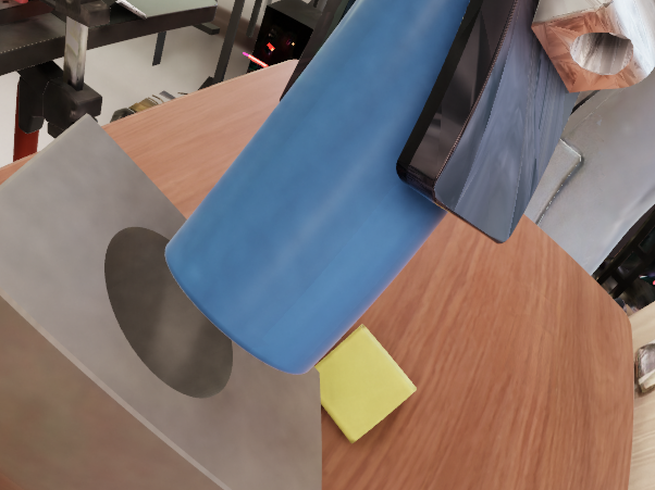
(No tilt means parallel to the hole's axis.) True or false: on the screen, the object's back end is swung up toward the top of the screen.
True

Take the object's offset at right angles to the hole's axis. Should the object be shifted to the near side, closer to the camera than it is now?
No

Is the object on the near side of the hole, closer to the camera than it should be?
Yes

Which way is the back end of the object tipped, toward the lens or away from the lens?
Away from the lens

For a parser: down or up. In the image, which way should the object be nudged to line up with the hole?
up
